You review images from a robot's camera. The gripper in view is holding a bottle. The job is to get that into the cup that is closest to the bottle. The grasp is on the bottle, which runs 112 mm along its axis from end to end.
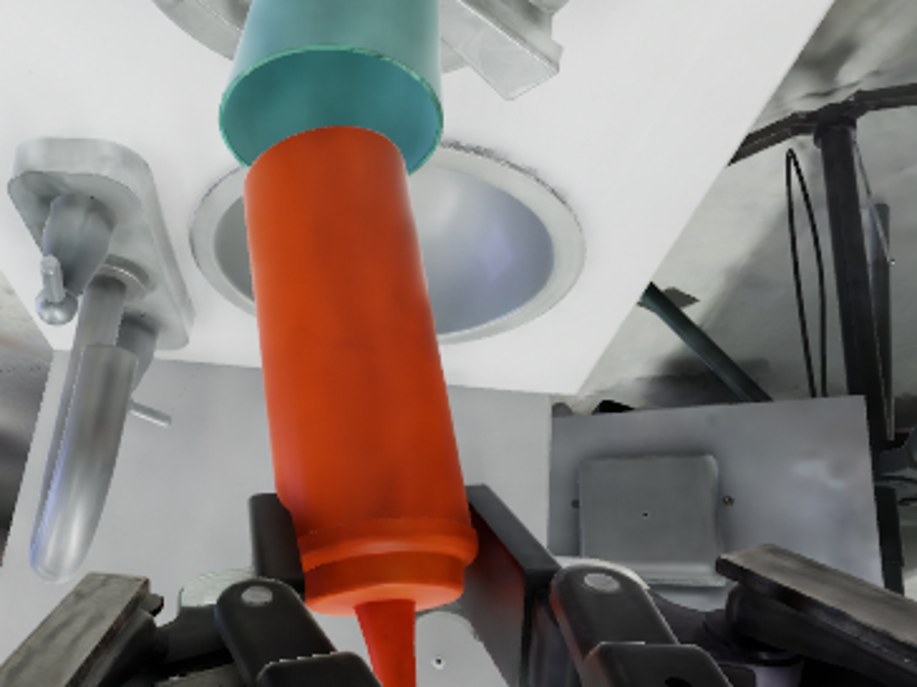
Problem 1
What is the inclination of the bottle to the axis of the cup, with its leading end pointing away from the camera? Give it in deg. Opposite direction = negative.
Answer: 2.6

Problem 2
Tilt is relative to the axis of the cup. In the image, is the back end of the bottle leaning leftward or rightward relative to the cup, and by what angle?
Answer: Rightward, 13.0°

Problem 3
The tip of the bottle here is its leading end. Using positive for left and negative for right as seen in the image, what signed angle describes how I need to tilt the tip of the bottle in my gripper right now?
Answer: -13.0°

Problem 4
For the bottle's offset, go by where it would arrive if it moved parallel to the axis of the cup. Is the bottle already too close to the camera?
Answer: No

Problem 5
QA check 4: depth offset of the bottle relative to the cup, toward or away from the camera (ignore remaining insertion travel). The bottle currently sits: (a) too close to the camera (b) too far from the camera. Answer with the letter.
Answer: b
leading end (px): [322, 179]
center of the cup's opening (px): [327, 129]
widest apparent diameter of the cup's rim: 214 px
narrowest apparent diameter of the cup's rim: 142 px
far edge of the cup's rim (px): [318, 192]
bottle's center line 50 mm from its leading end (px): [352, 384]
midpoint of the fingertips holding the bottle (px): [365, 534]
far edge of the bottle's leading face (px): [316, 226]
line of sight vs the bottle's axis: 52.4°
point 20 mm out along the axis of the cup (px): [316, 205]

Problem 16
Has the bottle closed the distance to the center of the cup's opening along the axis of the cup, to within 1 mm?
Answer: no
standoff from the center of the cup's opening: 11.0 mm
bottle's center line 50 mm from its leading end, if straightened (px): [293, 387]
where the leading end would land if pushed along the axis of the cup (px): [328, 138]
